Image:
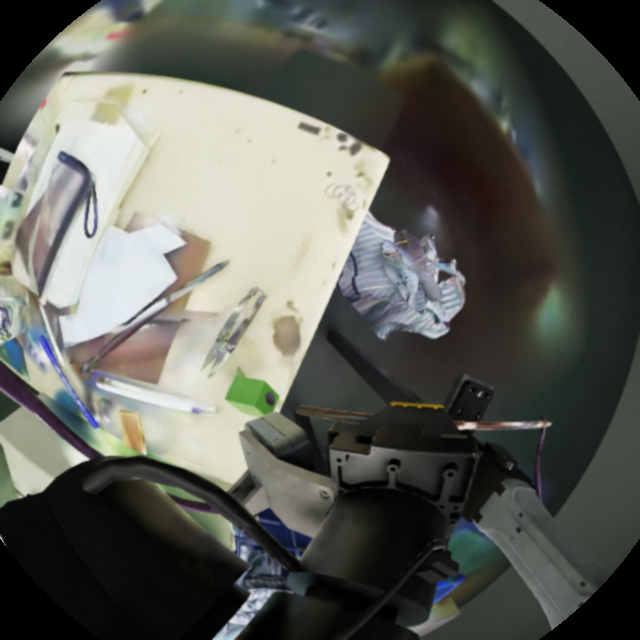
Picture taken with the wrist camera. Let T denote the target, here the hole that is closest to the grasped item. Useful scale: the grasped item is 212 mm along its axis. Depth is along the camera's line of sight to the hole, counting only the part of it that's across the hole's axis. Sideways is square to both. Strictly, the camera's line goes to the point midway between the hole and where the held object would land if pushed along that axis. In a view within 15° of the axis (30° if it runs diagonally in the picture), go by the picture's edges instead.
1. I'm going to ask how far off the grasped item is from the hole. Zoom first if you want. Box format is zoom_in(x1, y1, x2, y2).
zoom_in(250, 340, 350, 440)
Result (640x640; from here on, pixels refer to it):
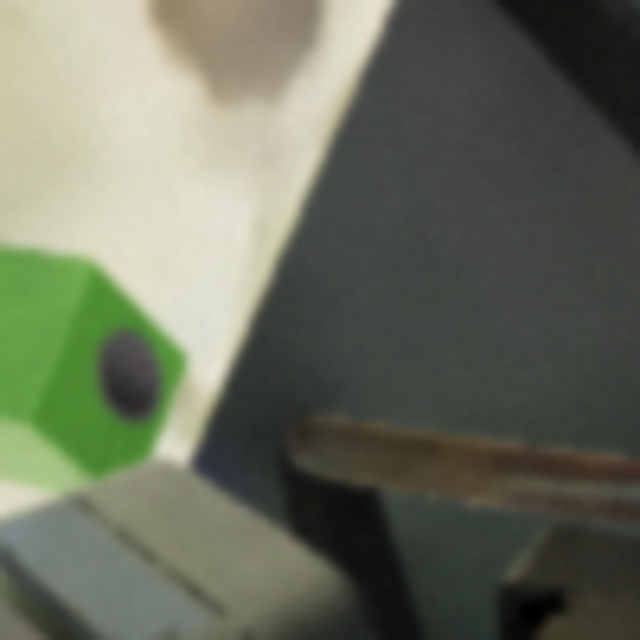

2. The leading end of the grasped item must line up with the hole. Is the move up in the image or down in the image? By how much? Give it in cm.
0.52 cm up

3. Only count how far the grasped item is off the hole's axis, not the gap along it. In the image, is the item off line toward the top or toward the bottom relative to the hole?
Toward the bottom

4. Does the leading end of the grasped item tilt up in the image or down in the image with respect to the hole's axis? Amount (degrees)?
0.2 degrees up
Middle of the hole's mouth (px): (130, 377)
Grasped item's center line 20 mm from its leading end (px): (432, 465)
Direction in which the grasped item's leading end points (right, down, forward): [-0.91, 0.00, 0.42]
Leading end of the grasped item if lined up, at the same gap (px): (301, 405)
